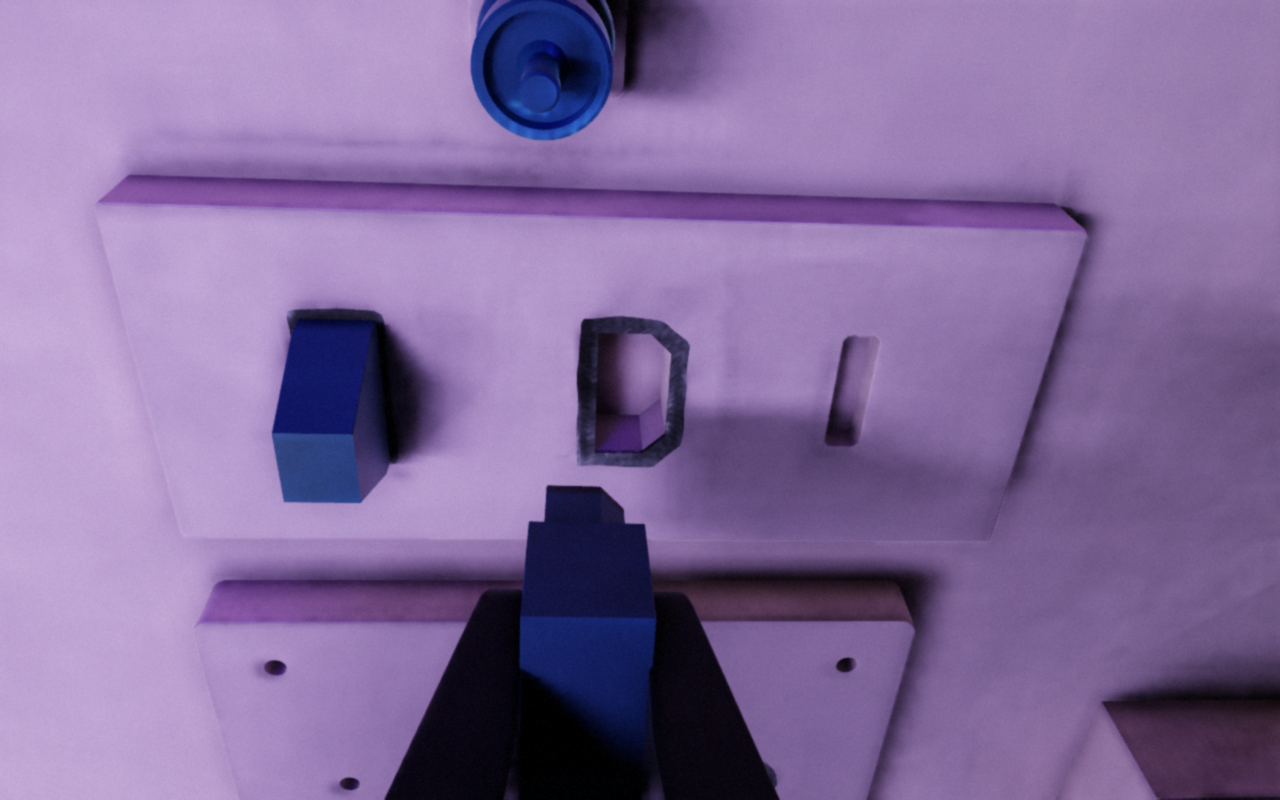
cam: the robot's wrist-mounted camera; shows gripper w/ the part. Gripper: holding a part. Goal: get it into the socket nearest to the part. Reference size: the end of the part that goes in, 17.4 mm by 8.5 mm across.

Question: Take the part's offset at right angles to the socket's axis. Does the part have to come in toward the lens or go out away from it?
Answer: in
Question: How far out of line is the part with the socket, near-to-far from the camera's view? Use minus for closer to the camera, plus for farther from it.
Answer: +5.3 mm
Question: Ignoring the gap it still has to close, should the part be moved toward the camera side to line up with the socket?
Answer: Yes
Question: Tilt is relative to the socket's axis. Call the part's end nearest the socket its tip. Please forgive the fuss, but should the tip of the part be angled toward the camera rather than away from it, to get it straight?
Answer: Yes
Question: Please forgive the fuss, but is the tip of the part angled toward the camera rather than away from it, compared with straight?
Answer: No
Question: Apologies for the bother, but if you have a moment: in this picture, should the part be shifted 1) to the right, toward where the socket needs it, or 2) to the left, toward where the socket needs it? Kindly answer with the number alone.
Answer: 1
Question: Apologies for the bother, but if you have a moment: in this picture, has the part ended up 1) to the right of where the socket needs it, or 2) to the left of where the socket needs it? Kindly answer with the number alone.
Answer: 2
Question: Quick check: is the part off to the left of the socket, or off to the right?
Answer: It's off to the left.
